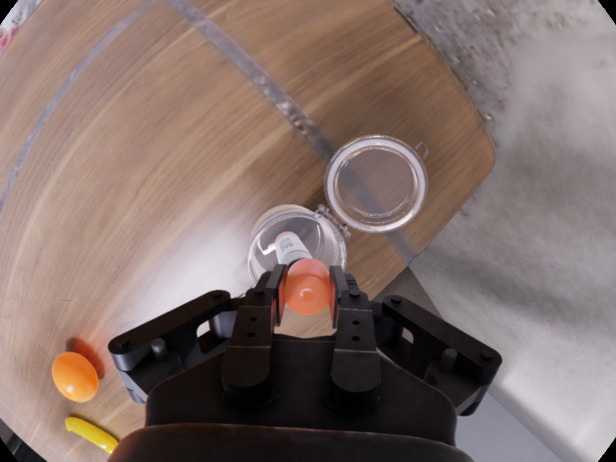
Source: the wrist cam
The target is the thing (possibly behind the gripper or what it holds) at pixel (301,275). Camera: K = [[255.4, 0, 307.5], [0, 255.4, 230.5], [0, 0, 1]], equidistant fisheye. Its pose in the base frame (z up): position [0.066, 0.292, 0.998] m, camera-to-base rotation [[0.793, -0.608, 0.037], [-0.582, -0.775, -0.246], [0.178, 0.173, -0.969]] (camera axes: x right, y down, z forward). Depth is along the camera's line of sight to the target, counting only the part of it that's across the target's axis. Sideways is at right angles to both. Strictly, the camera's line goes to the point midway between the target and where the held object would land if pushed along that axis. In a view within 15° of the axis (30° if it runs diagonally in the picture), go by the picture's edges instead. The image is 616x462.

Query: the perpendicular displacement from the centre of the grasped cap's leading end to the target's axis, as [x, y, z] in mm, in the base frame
[-3.3, 0.5, 0.0]

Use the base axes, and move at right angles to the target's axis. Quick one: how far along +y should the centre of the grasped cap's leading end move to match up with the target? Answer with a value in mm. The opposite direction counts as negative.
+0.5

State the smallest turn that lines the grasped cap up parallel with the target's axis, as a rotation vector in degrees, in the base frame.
[4, 11, 0]

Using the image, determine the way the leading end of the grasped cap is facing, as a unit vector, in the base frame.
[0.20, -0.07, -0.98]

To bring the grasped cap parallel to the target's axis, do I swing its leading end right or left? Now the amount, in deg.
left, 12°

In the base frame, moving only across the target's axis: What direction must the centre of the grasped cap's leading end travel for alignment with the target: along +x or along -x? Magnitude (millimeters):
-x, 3.3 mm
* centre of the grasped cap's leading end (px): [308, 277]
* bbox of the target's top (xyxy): [283, 257, 319, 291]
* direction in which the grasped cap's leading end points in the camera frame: [0.02, -0.23, 0.97]
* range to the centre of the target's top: 17.6 cm
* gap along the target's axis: 9.6 mm
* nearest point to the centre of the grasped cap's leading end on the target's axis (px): [303, 280]
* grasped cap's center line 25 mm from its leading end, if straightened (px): [316, 293]
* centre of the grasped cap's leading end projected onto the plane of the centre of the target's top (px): [305, 272]
